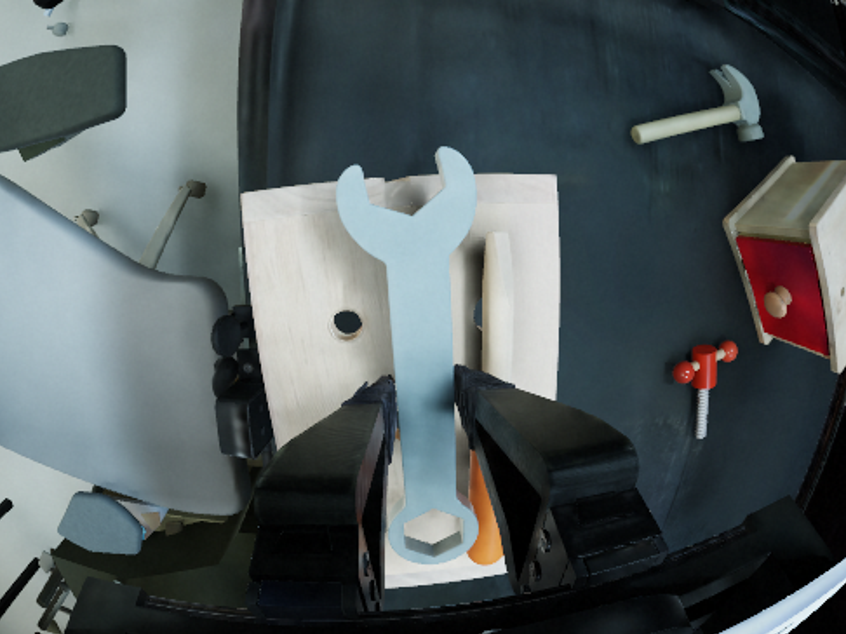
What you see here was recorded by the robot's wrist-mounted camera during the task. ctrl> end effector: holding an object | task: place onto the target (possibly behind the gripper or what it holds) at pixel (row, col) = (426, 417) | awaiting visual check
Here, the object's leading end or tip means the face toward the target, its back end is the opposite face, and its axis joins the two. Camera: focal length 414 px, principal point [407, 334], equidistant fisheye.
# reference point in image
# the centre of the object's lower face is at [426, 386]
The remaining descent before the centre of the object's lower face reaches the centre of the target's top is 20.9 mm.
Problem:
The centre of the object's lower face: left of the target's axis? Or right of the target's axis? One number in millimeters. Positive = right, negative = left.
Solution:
+6.9

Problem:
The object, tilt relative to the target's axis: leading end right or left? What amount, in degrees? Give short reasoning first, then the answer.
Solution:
Leading end at [426, 386]
10 mm back along its center line: [428, 397]
If it were straight, that would be at [429, 397]
The difference has a component of 0.8 px left
At about 2.96 px/mm, that's 0.8 / 2.96 = 0.3 mm
Its back end leans asin(0.3 / 10) = 2° that way, so its leading end points right
=> 2° right

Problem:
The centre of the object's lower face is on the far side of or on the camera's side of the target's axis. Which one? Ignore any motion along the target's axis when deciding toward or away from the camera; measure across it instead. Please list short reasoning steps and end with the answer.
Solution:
Leading end at [426, 386], target at [417, 426]
Gap along the axis ≈ 20.9 mm
Pushed straight on, it lands at [420, 368]
Its miss has a component of 56.0 px towards the camera
Scale that way ≈ 2.18 px/mm
Offset = 56.0 / 2.18 = 25.7 mm
=> Camera's side

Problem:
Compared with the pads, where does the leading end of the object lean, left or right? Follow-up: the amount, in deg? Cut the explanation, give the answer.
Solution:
0°
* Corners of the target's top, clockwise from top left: [238, 192], [558, 174], [536, 567], [313, 591]
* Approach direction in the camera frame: [-0.07, -0.25, 0.97]
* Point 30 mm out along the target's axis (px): [425, 463]
